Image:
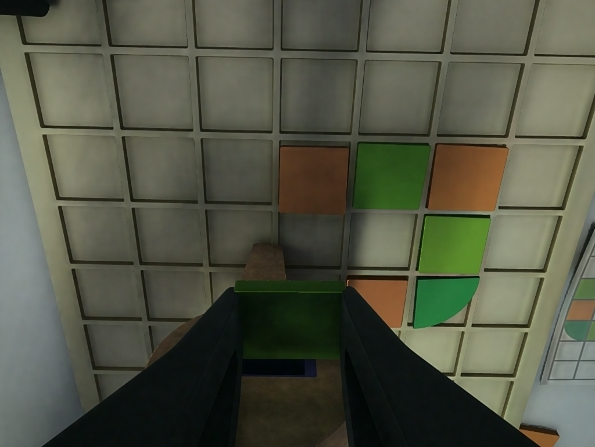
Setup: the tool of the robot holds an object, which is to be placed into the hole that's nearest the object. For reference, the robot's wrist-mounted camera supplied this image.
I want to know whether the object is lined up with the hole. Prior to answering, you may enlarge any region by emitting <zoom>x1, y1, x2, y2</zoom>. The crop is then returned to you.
<zoom>120, 107, 460, 447</zoom>
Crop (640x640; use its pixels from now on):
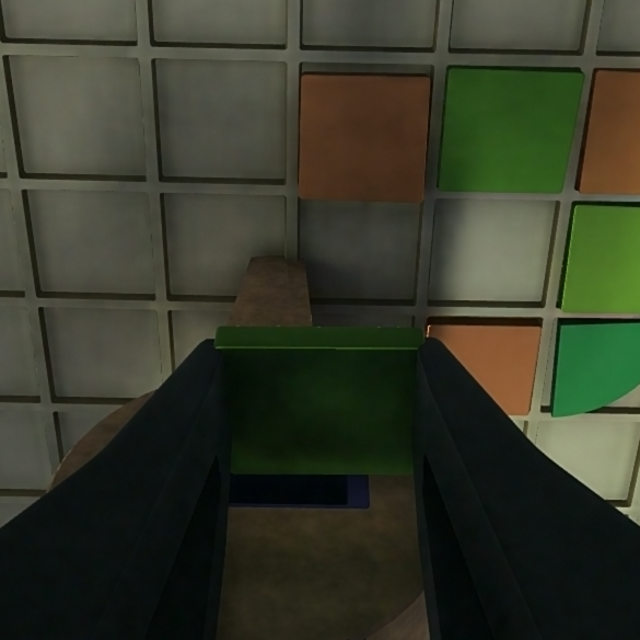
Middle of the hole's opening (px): (250, 487)
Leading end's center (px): (322, 464)
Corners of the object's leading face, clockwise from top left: (231, 452), (412, 453), (414, 475), (229, 475)
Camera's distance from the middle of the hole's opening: 14.0 cm
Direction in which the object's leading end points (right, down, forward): [-0.02, 0.77, 0.64]
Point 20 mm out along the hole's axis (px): (247, 377)
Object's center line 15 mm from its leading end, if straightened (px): (323, 377)
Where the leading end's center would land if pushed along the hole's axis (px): (321, 507)
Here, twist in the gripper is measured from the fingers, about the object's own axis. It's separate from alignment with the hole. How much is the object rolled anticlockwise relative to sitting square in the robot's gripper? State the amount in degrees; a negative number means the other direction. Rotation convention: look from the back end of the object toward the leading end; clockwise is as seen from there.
0
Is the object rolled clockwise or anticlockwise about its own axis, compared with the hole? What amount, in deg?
1° anticlockwise
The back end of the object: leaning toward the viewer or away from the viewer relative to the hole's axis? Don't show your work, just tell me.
Toward
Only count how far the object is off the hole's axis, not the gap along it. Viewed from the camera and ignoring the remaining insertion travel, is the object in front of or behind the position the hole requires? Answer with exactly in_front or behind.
in_front
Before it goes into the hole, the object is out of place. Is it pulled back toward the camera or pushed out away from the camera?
Pulled back
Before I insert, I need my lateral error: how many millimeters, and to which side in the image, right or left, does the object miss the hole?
10.4 mm, right
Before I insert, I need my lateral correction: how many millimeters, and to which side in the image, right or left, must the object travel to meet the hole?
10.4 mm, left
